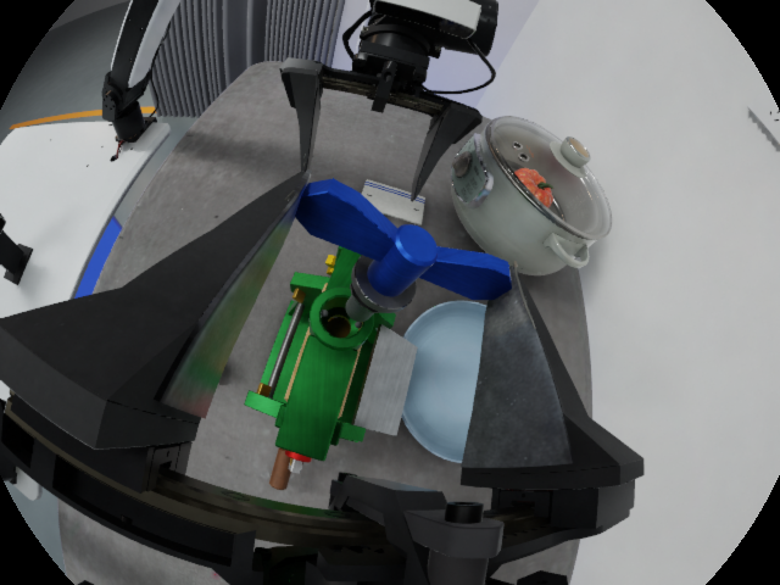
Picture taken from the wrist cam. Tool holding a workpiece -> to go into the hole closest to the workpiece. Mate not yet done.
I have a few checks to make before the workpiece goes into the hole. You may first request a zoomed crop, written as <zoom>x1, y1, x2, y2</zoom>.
<zoom>270, 250, 400, 380</zoom>
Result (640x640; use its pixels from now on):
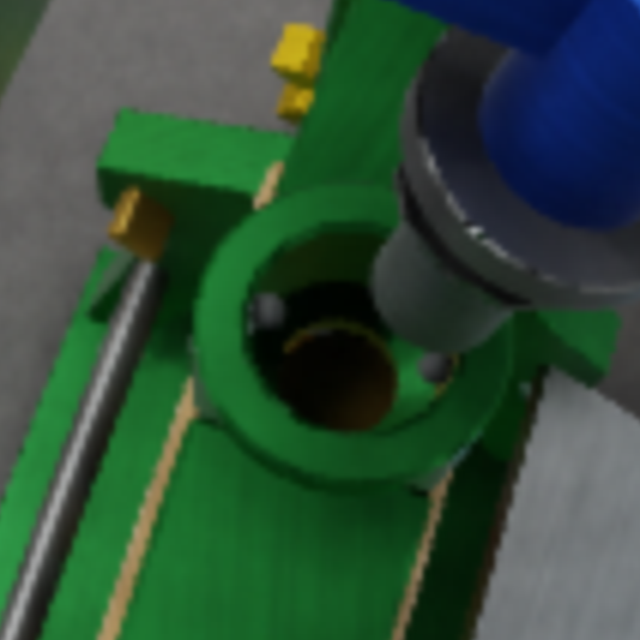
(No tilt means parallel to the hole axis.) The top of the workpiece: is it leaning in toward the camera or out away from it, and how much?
Out away from the camera, 7.9 degrees
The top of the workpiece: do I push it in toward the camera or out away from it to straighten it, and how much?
In toward the camera, 7.9 degrees
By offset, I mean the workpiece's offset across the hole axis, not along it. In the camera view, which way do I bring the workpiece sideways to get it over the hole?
To the left
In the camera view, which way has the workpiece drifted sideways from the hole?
To the right
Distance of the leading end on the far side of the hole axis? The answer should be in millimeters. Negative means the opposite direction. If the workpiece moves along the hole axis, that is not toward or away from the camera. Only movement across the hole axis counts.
3
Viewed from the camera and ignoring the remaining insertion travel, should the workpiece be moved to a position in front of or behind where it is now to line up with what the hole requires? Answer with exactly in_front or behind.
in_front
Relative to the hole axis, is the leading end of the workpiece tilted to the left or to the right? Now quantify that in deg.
Left, 8.3°
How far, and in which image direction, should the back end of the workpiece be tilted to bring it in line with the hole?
8.3° to the left
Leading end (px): (431, 296)
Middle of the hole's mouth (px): (355, 326)
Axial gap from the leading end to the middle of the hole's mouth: 8 mm
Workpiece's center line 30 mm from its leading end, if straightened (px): (501, 156)
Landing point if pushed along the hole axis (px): (417, 323)
